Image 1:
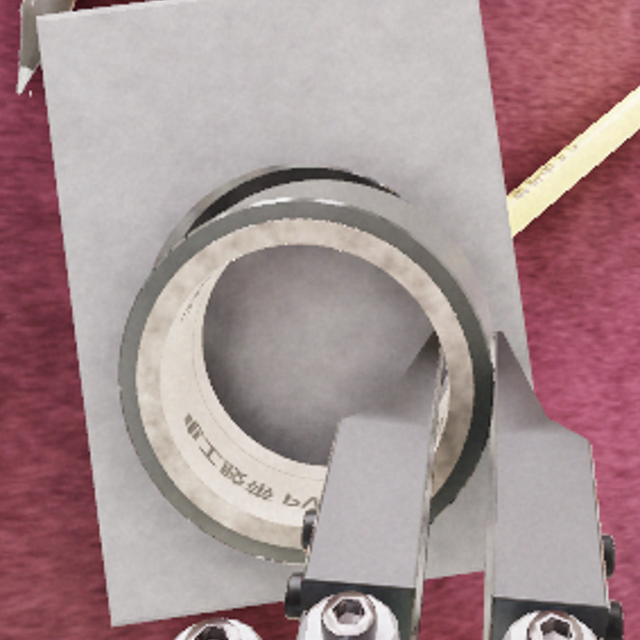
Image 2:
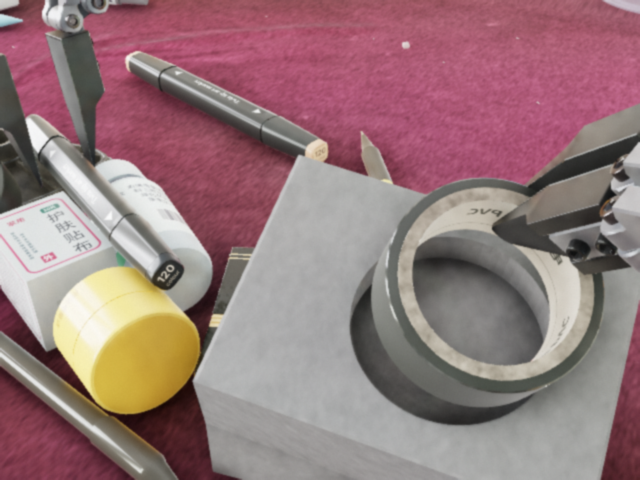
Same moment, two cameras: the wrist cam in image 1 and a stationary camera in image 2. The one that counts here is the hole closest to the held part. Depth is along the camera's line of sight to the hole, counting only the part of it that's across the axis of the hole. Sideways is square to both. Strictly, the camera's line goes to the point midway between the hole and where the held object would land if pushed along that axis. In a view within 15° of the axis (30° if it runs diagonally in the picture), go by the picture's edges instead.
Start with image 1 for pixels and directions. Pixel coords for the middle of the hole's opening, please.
x=303, y=323
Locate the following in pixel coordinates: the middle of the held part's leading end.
x=326, y=345
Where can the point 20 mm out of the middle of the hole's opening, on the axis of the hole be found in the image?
x=291, y=335
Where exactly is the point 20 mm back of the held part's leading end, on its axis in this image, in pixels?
x=305, y=384
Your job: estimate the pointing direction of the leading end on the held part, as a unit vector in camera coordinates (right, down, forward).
[0.07, -0.13, 0.99]
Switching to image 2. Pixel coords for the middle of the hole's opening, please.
x=452, y=325
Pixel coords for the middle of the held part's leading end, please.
x=473, y=303
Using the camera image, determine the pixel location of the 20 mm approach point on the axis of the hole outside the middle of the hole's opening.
x=462, y=294
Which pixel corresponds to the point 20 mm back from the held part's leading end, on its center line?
x=495, y=282
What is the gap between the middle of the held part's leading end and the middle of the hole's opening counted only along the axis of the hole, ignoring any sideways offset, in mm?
8.3 mm
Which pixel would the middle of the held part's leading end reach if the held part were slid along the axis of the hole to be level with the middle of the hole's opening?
x=468, y=316
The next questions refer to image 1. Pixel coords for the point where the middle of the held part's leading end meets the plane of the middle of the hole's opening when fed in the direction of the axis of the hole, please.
x=330, y=339
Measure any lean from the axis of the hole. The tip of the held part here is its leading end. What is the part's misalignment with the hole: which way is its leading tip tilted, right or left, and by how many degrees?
Right, 5 degrees
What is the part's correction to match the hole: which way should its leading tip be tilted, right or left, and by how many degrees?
Left, 5 degrees
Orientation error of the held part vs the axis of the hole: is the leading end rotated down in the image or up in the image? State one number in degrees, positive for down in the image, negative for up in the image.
-10
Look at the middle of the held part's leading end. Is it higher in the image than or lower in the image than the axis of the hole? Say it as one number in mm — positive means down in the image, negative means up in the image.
2.9
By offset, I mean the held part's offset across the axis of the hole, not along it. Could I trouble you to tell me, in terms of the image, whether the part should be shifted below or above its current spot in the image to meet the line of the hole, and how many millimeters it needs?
Above, 2.9 mm
